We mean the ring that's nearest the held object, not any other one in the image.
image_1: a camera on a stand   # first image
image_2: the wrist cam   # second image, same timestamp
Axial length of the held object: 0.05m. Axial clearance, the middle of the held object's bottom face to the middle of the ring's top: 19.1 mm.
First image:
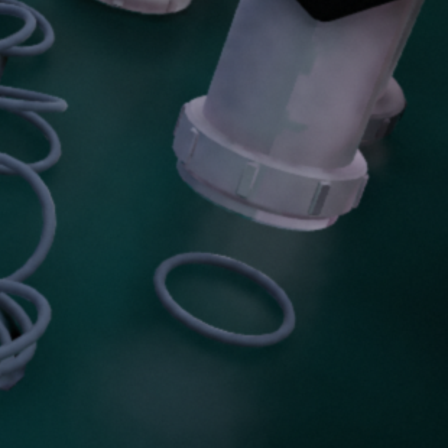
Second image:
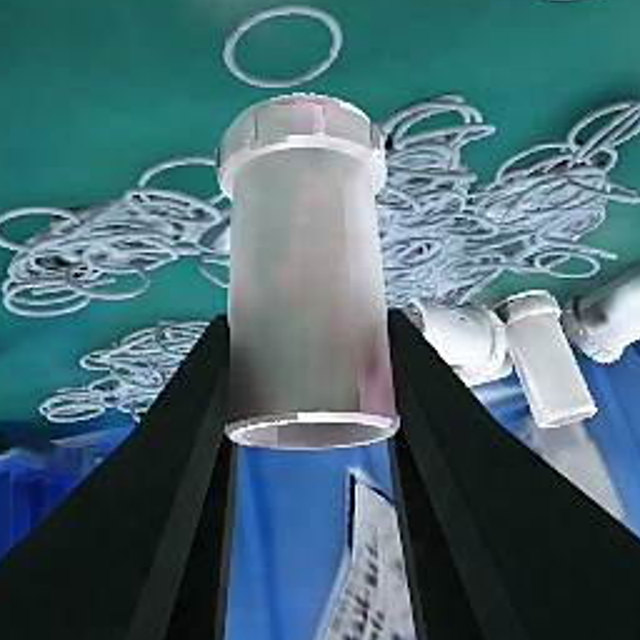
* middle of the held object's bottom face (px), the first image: (255, 193)
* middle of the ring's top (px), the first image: (226, 294)
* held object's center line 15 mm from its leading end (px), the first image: (287, 106)
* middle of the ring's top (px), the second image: (284, 51)
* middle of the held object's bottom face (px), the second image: (300, 133)
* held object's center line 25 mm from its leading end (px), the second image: (305, 262)
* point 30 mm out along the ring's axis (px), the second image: (314, 179)
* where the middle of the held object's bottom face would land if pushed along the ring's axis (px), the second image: (282, 56)
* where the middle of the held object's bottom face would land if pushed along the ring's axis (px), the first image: (216, 290)
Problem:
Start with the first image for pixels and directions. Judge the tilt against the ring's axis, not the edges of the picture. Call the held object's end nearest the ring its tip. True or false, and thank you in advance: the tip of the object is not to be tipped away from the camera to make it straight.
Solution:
False
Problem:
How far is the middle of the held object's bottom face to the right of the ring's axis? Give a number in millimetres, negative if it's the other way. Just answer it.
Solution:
-1.7
